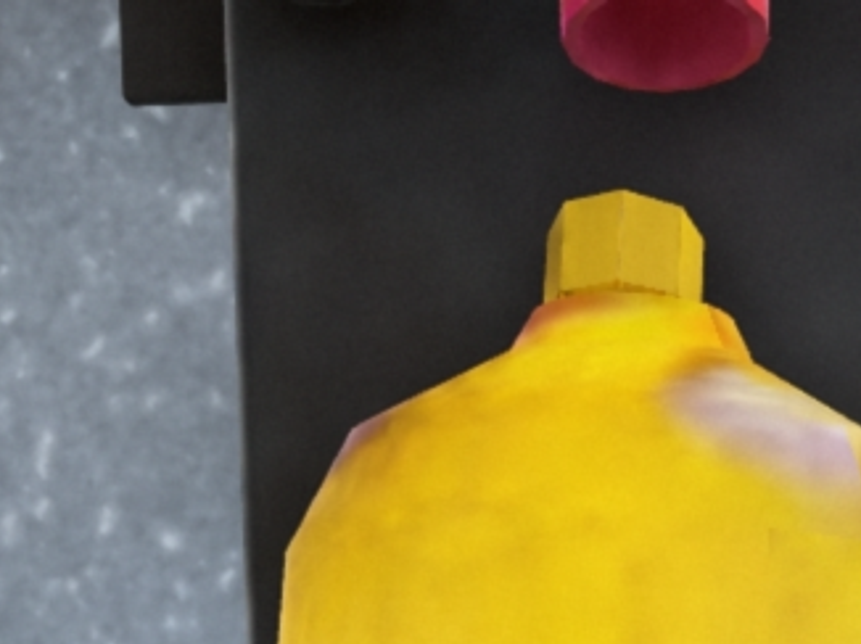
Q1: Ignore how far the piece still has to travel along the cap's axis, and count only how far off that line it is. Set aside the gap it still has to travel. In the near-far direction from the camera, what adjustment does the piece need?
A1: Move it nearer the camera.
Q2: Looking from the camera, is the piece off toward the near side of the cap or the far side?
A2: Far side
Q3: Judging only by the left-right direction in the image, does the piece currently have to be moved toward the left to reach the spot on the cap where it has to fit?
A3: No
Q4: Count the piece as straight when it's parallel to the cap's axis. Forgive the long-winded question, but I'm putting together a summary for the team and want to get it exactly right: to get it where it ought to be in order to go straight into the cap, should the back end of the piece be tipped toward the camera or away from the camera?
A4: Away
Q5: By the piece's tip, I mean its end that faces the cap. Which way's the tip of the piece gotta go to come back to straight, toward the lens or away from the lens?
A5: Toward
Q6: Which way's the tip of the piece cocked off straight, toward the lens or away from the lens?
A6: Away
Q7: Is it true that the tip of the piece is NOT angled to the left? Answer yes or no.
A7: yes
